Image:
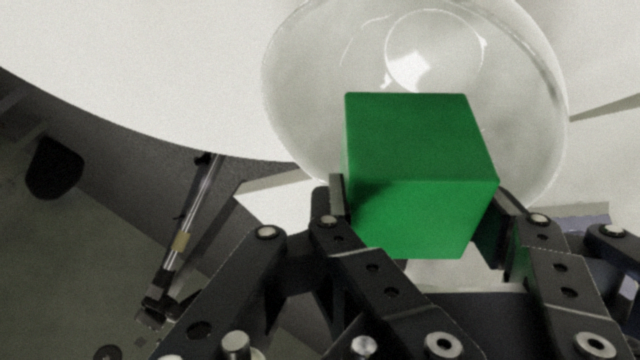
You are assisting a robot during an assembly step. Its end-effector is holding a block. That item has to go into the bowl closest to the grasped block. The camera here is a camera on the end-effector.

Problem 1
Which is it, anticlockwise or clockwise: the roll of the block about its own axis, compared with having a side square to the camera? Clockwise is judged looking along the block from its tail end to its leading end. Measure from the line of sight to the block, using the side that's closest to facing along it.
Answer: Clockwise
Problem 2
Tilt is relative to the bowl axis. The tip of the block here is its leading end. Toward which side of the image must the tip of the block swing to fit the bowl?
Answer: Right
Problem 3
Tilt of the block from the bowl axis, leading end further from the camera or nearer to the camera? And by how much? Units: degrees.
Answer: 10 degrees further
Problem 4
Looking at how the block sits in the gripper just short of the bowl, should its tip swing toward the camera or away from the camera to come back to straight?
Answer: Its tip should swing 10° toward the camera.
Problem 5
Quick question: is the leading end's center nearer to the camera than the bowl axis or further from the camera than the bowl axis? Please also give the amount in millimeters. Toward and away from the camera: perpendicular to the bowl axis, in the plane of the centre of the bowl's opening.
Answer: 16.2 mm nearer
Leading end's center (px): (396, 136)
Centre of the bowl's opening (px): (393, 135)
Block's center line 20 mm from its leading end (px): (401, 168)
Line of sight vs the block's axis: 42 degrees
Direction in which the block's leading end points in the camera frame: [0.01, -0.74, 0.67]
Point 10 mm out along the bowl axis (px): (387, 149)
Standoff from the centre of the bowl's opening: 14.8 mm
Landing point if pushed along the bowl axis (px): (405, 115)
